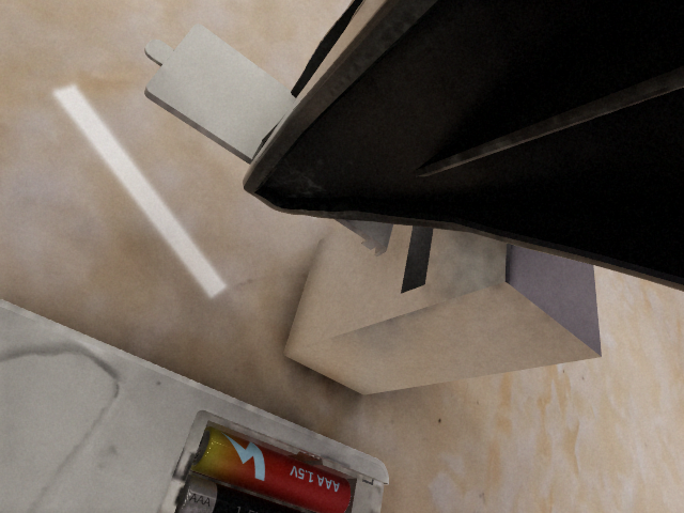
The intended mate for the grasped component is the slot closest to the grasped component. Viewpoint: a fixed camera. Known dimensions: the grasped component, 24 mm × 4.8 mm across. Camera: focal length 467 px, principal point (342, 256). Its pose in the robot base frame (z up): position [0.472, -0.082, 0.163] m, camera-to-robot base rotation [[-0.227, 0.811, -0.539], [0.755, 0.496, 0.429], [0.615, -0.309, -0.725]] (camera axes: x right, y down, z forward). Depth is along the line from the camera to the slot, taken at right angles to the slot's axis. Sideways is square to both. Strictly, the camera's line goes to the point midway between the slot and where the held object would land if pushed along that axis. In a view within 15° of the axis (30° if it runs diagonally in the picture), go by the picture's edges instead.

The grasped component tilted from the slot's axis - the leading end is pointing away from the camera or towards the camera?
towards
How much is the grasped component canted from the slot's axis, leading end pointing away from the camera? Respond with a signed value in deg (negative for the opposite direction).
-5
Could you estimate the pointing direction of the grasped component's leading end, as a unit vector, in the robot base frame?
[0.03, 1.00, 0.08]
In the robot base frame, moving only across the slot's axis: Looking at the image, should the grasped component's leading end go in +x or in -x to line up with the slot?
+x
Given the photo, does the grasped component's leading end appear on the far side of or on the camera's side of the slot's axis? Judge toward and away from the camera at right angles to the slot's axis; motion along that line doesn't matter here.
far side
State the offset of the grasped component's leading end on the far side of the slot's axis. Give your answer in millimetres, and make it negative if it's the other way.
2.6
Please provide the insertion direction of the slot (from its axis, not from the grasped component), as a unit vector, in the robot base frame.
[0.00, 1.00, 0.00]
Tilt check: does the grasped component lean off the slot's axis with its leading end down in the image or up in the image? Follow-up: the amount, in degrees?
up, 2°
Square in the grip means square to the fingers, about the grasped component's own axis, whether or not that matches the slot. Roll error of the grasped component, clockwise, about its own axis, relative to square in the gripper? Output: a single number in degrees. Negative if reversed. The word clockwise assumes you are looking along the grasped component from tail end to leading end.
1
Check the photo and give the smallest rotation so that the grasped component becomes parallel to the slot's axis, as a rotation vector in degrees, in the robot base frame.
[-5, 0, 2]
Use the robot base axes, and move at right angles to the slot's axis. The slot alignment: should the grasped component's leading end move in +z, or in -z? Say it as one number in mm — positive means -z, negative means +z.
-0.6
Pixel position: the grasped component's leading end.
(393, 215)
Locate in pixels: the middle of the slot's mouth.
(419, 244)
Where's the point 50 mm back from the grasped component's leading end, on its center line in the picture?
(216, 93)
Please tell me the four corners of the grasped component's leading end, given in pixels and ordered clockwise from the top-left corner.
(397, 185), (408, 177), (389, 250), (377, 257)
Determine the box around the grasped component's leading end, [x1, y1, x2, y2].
[377, 177, 408, 257]
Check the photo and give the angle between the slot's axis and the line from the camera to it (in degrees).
58°
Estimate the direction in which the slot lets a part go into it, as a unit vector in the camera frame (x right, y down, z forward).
[0.75, 0.50, 0.43]
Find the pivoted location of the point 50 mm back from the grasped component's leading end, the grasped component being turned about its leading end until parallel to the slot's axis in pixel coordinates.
(221, 85)
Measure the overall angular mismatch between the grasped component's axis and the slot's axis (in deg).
5°
